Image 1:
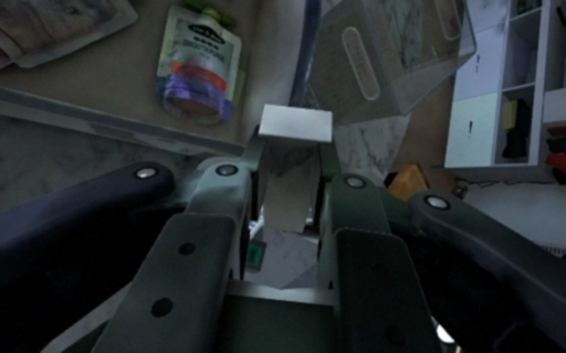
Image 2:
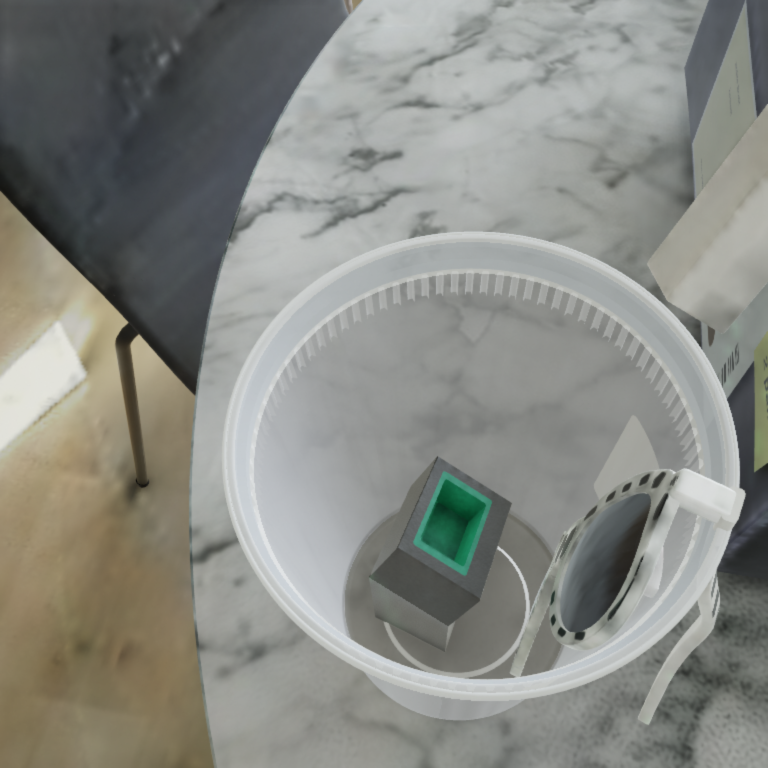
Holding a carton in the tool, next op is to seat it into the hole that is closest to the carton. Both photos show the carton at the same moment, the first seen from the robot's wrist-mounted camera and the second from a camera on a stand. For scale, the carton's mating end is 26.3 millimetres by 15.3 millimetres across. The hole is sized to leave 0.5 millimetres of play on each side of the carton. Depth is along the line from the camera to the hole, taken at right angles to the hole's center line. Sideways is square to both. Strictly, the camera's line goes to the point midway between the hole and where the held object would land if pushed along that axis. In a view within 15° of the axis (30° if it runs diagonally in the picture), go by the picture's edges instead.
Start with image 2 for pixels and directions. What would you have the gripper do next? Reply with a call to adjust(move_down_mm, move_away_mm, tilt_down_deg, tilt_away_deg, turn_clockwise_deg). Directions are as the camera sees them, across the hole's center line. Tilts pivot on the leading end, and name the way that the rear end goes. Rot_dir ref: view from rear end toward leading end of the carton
adjust(0.0, -0.5, 7, -18, 5)
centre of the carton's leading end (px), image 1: (284, 220)
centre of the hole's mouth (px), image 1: (245, 252)
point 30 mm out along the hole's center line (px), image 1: (253, 246)
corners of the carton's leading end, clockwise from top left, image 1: (266, 207), (303, 212), (302, 233), (263, 228)
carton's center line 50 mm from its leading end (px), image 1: (288, 183)
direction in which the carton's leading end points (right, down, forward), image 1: [-0.04, 0.53, 0.85]
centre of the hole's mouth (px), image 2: (454, 521)
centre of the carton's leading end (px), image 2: (682, 297)
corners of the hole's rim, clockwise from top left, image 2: (445, 478), (486, 504), (463, 567), (419, 539)
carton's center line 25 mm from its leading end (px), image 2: (756, 205)
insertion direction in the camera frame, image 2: [-0.41, 0.58, 0.70]
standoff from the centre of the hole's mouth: 110.5 mm
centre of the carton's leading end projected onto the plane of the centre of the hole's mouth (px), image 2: (455, 520)
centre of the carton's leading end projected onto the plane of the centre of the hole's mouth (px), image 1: (244, 252)
